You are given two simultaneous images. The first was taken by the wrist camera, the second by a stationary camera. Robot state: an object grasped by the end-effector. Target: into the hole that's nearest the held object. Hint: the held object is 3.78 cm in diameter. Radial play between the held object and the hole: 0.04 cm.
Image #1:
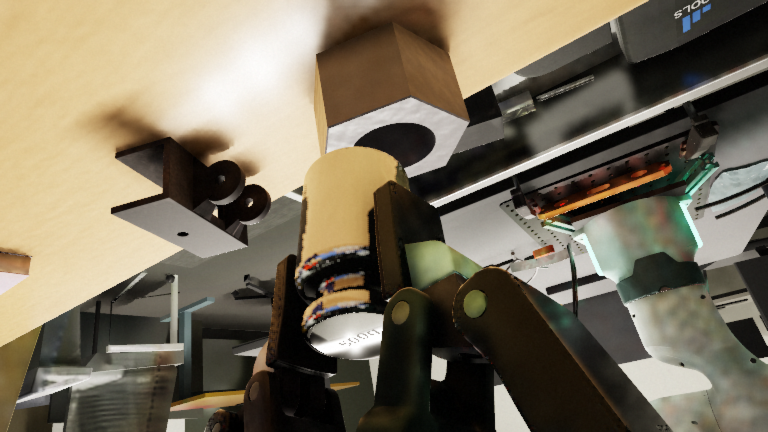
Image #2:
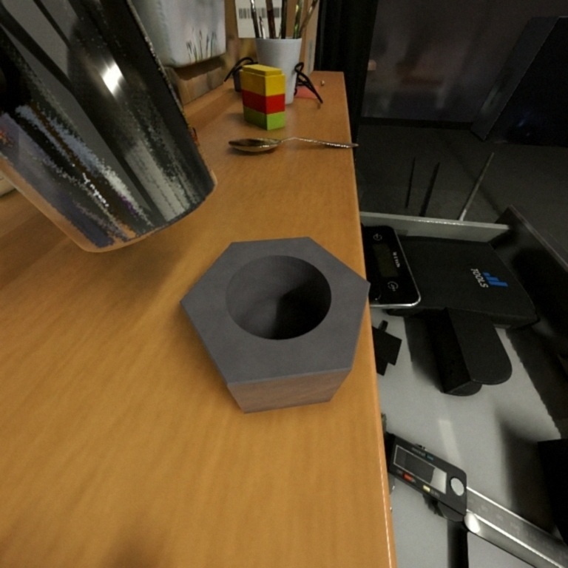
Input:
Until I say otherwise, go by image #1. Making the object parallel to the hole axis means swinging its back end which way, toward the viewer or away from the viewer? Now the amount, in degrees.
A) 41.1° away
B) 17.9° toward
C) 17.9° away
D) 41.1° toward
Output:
C
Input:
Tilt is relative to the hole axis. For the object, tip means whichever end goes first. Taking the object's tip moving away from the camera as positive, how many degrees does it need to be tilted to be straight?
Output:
-17.9°
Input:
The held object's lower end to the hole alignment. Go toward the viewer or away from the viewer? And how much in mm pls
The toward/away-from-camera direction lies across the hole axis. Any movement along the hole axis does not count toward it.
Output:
Away, 28.8 mm
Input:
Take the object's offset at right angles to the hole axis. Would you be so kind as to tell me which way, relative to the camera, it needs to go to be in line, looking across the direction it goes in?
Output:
Away from the camera
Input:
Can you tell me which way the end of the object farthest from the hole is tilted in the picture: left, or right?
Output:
Left
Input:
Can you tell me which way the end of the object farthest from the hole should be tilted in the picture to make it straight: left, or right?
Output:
Right
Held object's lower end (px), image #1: [356, 185]
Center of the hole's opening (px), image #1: [393, 149]
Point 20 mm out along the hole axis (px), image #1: [402, 188]
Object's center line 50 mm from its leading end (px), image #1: [359, 306]
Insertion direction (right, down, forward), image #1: [-0.18, -0.90, 0.41]
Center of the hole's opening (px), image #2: [278, 291]
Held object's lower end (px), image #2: [155, 211]
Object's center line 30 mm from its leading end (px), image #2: [47, 63]
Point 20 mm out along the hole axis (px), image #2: [278, 249]
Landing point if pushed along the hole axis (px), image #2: [189, 282]
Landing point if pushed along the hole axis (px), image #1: [344, 118]
